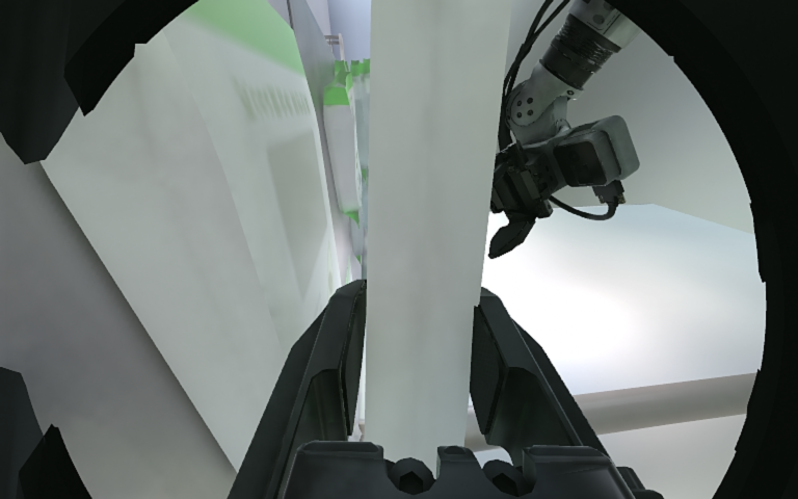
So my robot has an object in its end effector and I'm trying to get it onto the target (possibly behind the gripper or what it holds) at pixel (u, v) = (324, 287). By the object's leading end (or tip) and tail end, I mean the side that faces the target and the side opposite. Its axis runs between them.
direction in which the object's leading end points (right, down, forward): [-1.00, -0.04, -0.02]
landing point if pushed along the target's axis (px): (317, 266)
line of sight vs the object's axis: 87°
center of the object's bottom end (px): (378, 262)
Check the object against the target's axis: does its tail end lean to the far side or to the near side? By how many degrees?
4° to the near side
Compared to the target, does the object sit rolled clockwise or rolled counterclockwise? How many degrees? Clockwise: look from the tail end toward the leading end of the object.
16° clockwise
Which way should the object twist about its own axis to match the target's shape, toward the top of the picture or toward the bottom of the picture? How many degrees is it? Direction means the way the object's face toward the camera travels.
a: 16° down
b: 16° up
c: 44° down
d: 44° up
a
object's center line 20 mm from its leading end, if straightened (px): (415, 259)
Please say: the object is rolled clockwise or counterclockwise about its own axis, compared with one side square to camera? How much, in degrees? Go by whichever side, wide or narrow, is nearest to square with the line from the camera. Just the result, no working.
15° counterclockwise
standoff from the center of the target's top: 31.8 mm
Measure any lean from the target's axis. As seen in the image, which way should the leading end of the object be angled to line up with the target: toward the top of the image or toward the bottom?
bottom
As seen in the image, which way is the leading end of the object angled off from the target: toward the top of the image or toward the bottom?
top
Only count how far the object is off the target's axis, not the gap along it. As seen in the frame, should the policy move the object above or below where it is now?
Below
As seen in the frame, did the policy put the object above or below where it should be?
Above
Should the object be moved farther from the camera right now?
Yes
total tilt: 7°
